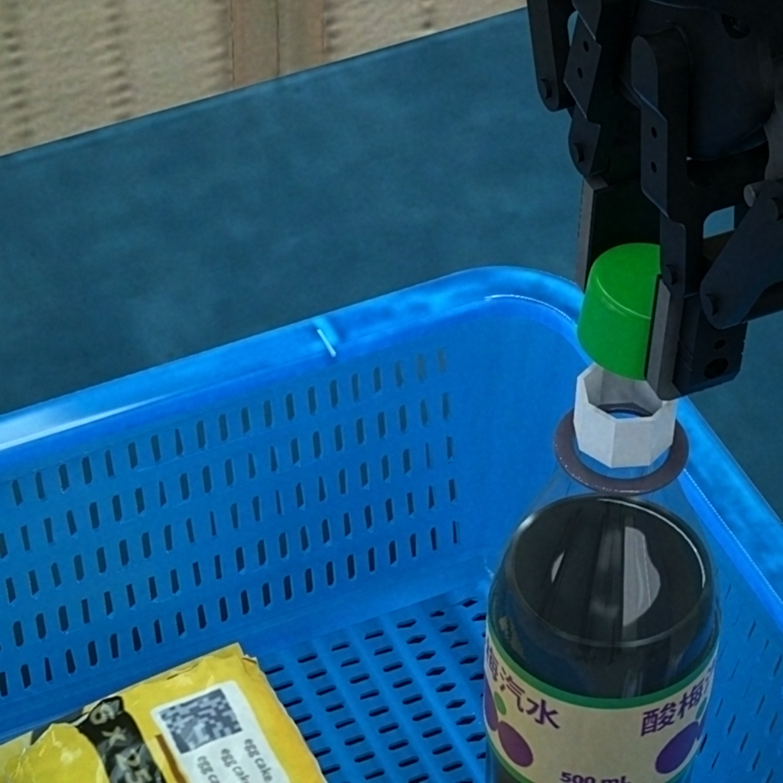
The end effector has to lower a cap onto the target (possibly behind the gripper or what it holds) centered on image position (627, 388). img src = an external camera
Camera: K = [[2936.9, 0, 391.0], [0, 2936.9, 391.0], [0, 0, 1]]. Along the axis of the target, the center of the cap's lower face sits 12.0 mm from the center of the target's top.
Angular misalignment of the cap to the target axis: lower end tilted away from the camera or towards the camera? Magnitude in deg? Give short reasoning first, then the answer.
Lower end at x=638, y=339
10 mm back along its center line: x=646, y=308
If it were straight, that would be at x=641, y=309
The difference has a component of 2.1 px away from the camera
At about 2.82 px/mm, that's 2.1 / 2.82 = 0.7 mm
Its rear end leans asin(0.7 / 10) = 4° that way, so its lower end points towards the camera
Answer: Towards, 4°

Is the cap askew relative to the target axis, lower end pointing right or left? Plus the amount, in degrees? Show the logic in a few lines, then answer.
Lower end at x=638, y=339
10 mm back along its center line: x=646, y=308
If it were straight, that would be at x=641, y=309
The difference has a component of 4.7 px right
At about 4.13 px/mm, that's 4.7 / 4.13 = 1.1 mm
Its rear end leans asin(1.1 / 10) = 6° that way, so its lower end points left
Answer: Left, 6°

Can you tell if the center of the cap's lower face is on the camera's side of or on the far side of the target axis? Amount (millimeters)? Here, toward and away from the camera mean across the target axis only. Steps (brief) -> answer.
Lower end at x=638, y=339, target at x=627, y=388
Gap along the axis ≈ 12.0 mm
Pushed straight on, it lands at x=634, y=373
Its miss has a component of 14.9 px away from the camera
Scale that way ≈ 2.84 px/mm
Offset = 14.9 / 2.84 = 5.2 mm
Answer: Far side, 5.2 mm
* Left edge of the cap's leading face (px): x=576, y=327
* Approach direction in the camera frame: [-0.02, 0.70, 0.71]
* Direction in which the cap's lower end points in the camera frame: [-0.14, 0.74, 0.66]
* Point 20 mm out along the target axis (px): x=633, y=329
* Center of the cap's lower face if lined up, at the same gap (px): x=630, y=353
